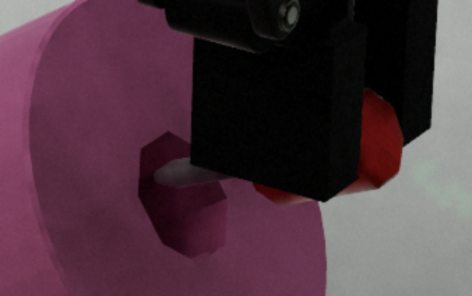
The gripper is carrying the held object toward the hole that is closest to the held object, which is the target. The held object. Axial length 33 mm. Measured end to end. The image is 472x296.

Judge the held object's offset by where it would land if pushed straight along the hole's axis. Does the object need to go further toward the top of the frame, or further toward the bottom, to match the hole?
Further toward the bottom

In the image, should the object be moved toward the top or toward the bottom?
Bottom

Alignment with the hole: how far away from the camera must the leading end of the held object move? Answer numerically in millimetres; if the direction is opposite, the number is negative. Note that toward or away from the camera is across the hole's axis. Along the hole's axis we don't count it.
7.9

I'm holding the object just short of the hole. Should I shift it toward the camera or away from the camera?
I should shift it away from the camera.

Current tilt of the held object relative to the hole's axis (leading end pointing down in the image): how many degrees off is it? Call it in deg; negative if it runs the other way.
-10

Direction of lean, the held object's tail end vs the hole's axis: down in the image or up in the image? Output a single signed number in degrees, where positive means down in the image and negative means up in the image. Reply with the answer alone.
10
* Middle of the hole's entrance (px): (183, 196)
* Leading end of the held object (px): (156, 177)
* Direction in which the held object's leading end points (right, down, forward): [-0.79, 0.13, 0.60]
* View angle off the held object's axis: 53°
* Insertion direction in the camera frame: [-0.74, 0.29, 0.61]
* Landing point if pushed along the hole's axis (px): (136, 186)
